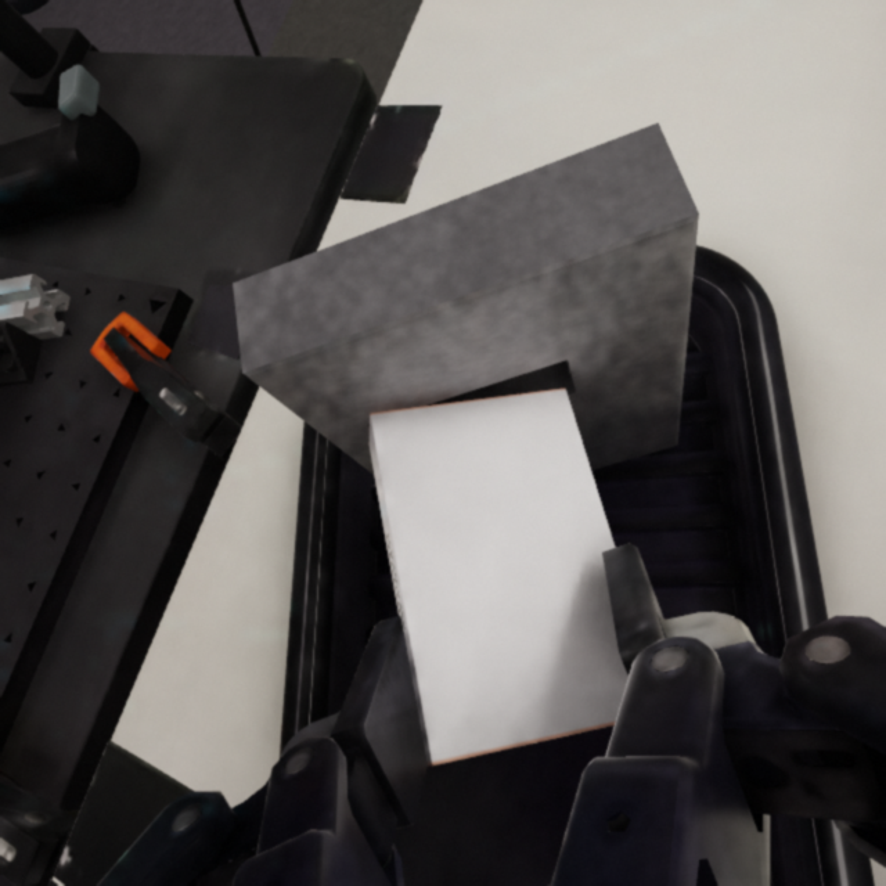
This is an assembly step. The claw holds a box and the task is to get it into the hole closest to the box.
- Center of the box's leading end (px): (465, 416)
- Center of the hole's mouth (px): (473, 408)
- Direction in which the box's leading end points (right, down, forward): [-0.20, -0.89, 0.40]
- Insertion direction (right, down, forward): [-0.20, -0.90, 0.39]

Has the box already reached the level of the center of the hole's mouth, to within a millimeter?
Yes
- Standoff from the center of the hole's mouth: 0.09 cm
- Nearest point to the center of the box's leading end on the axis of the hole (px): (474, 411)
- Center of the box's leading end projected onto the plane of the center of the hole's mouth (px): (464, 412)
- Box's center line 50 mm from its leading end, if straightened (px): (516, 626)

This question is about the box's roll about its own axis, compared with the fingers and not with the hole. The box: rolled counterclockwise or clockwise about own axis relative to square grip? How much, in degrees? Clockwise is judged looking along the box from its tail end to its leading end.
Clockwise, 28°

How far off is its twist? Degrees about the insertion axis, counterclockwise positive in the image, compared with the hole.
-23

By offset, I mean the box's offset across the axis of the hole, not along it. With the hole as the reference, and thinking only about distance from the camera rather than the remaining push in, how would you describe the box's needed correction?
Closer to the camera

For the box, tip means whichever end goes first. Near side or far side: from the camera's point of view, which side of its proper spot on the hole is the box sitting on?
Far side

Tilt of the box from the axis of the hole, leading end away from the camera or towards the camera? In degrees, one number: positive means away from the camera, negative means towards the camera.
1
